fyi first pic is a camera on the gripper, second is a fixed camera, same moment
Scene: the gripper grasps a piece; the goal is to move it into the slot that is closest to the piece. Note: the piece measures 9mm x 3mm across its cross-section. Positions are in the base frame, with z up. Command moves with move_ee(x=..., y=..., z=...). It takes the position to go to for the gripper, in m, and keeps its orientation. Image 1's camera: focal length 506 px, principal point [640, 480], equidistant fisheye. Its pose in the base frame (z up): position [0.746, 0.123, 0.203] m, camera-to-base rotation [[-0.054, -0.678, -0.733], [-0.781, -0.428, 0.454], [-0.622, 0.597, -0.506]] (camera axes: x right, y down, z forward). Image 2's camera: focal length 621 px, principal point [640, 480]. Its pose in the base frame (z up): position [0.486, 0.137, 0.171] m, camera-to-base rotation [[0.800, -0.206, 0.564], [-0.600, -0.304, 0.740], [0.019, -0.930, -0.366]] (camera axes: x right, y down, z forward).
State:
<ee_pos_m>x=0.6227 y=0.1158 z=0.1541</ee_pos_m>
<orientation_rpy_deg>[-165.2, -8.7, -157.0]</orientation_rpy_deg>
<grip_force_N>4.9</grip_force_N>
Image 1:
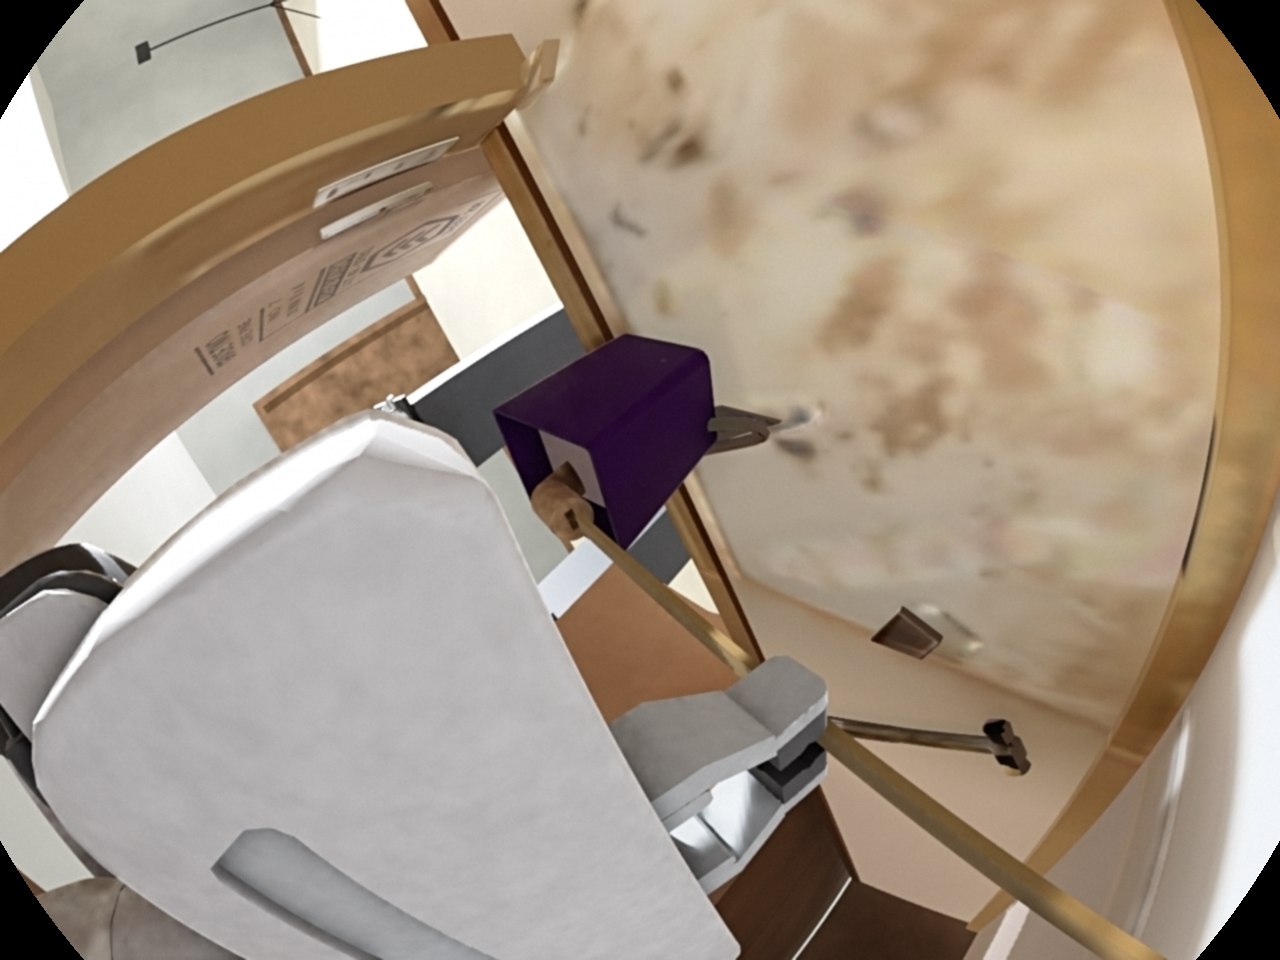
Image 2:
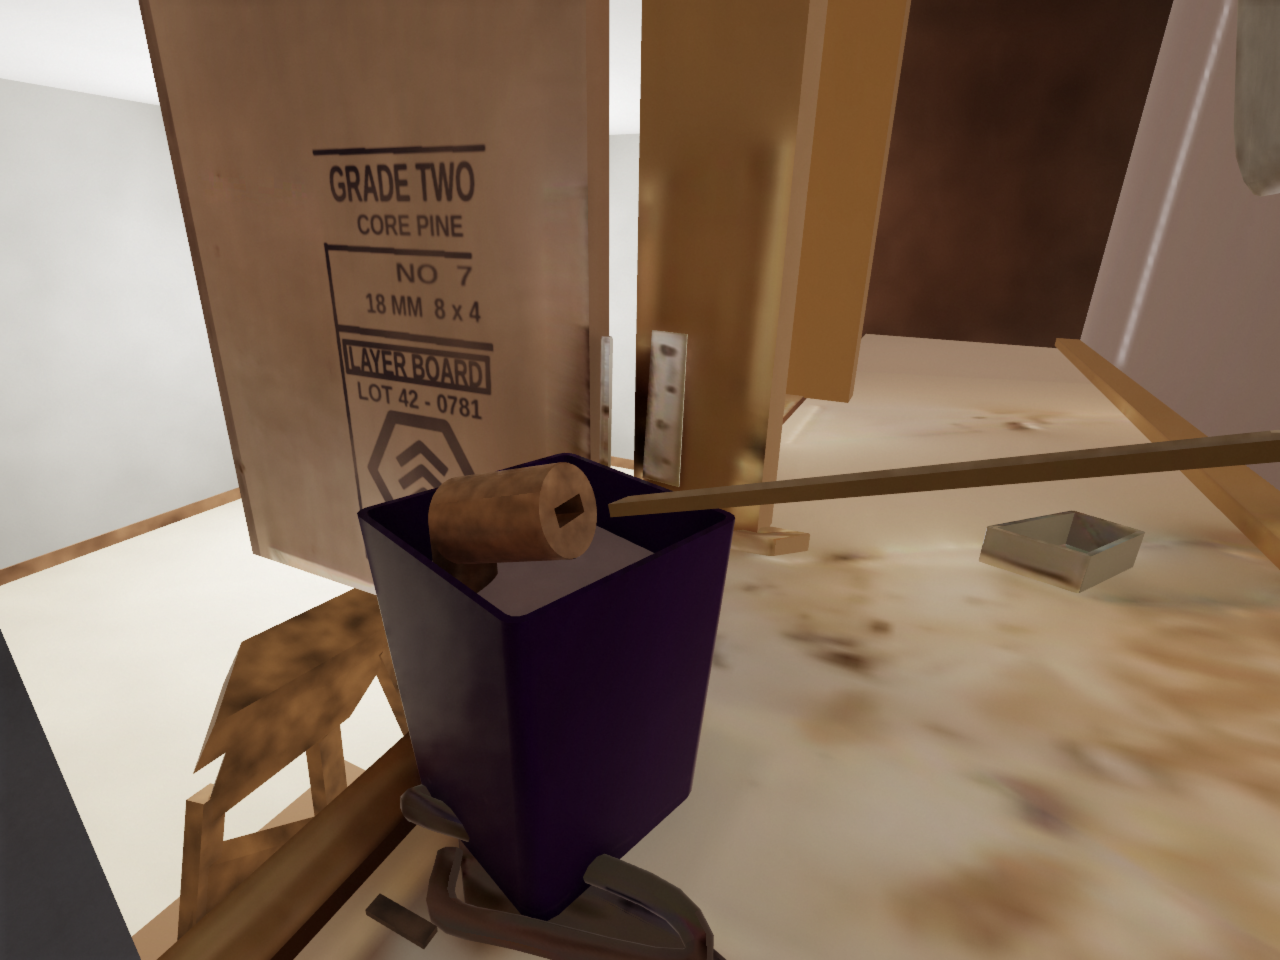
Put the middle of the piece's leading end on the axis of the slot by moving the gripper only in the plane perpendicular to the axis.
move_ee(x=0.6201, y=0.1148, z=0.1551)
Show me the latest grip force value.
4.9 N
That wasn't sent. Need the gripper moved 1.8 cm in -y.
move_ee(x=0.6227, y=0.0978, z=0.1541)
